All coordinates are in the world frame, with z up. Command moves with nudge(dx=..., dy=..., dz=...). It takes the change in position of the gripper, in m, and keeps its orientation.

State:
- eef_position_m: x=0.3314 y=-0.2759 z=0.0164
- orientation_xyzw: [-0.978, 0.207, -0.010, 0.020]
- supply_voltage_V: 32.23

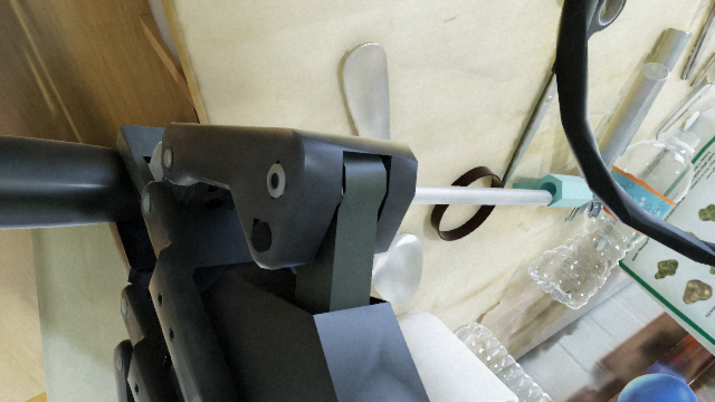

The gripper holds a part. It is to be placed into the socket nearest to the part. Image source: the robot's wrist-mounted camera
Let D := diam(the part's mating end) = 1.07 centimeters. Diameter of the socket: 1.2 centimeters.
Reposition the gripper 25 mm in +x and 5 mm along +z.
nudge(dx=0.0250, dy=0.0000, dz=0.0050)
